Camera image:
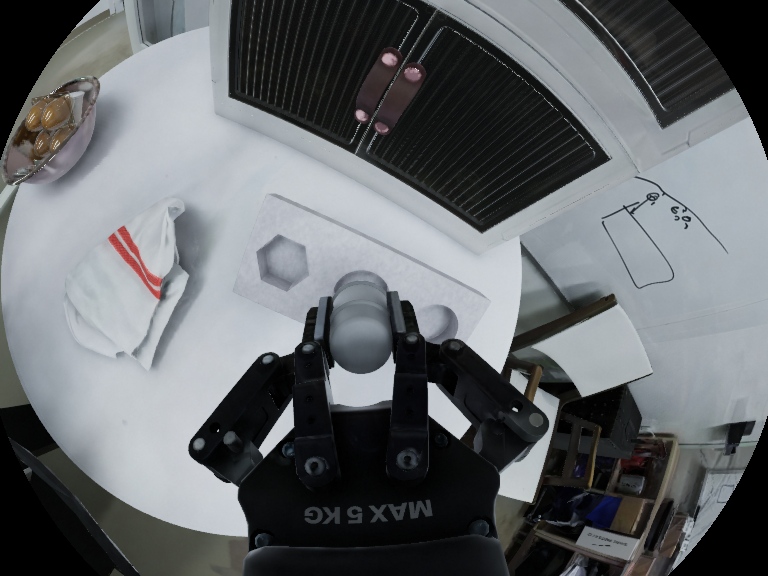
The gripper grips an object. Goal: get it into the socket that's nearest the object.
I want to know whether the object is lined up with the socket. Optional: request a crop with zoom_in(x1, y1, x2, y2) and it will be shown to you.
zoom_in(240, 210, 480, 450)
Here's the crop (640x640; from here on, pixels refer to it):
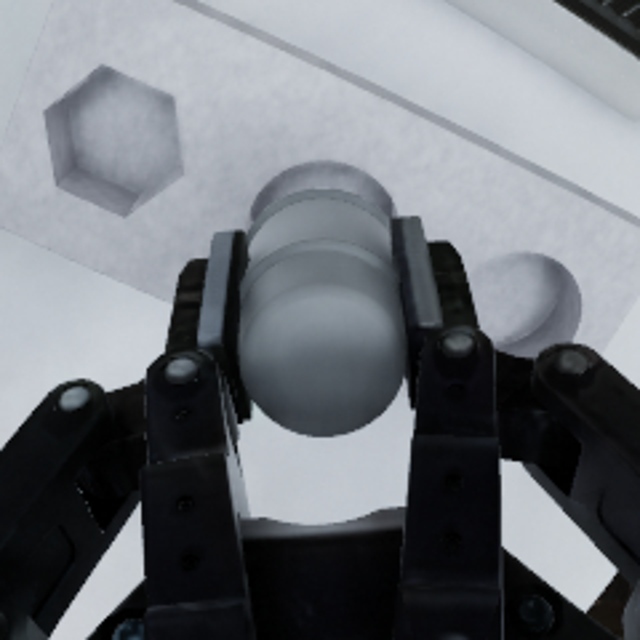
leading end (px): (322, 272)
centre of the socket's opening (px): (323, 236)
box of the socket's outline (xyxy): [245, 161, 400, 305]
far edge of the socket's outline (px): (327, 306)
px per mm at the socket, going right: 3.2
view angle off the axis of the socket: 21.3 degrees
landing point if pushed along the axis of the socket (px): (319, 219)
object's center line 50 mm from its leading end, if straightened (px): (328, 372)
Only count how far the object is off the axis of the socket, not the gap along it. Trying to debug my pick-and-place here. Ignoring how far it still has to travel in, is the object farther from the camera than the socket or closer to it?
Closer
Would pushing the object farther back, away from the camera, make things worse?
No
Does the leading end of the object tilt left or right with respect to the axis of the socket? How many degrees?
right, 0.3 degrees
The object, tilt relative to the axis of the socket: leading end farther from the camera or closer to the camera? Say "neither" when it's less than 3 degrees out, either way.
farther
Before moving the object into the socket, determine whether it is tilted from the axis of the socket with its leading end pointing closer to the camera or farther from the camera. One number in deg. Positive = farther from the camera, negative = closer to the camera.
11.4
